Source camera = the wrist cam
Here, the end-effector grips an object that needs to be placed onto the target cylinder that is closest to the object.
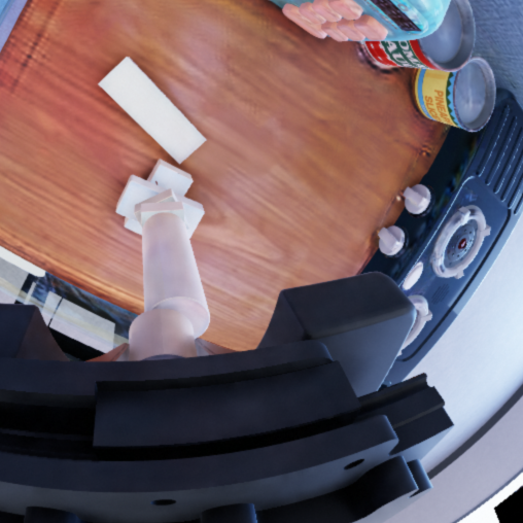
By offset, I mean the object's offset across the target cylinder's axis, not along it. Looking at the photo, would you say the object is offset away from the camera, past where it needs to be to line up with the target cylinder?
Yes
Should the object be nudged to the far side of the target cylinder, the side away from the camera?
No
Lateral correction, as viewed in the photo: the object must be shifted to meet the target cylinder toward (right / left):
Right
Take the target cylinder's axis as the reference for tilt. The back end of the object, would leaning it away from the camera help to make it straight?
Yes
